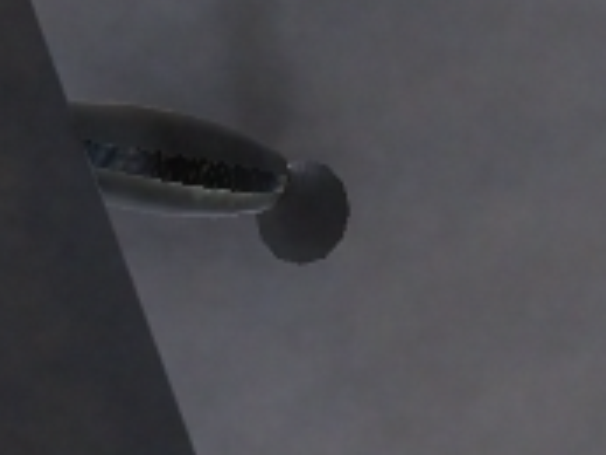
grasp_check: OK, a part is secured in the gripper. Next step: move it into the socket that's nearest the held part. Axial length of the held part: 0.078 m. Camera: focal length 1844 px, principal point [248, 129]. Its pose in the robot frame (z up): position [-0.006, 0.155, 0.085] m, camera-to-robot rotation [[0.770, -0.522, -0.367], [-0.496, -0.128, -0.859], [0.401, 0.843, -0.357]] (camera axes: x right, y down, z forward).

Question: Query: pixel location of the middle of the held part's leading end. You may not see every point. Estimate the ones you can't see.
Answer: [261, 178]
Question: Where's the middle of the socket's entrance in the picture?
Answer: [302, 212]
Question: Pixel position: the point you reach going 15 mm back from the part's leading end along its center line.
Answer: [153, 158]
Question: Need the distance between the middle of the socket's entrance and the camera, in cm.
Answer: 13.8 cm
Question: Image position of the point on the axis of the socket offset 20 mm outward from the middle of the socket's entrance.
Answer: [157, 184]
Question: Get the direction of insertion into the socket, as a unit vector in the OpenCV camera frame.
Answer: [0.50, 0.13, 0.86]
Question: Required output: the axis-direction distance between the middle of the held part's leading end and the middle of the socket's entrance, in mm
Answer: 2
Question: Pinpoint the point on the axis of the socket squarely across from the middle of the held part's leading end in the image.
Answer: [290, 209]
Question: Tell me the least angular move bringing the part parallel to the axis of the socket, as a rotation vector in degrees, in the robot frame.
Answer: [-1, 0, 0]
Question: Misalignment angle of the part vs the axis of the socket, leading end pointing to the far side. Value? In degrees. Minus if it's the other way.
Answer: 0
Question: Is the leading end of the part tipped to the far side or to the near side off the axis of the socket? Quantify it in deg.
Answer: 0 degrees
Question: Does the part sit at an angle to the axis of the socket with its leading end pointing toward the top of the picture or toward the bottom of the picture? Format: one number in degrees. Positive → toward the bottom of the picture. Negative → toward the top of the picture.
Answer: -1
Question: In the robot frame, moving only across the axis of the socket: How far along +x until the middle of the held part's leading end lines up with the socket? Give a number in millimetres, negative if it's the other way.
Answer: 1
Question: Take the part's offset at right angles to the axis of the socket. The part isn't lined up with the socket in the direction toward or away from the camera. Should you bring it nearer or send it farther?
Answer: Nearer
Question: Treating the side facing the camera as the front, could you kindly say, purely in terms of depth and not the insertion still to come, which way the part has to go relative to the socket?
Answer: Toward the front
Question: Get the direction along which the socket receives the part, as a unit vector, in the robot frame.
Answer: [0.00, -1.00, 0.00]
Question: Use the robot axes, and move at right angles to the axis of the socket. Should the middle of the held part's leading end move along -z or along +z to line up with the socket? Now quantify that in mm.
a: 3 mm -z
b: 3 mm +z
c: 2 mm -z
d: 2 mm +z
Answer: b
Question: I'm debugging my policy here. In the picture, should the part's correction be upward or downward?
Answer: Downward
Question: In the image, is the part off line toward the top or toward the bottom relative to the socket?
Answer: Toward the top
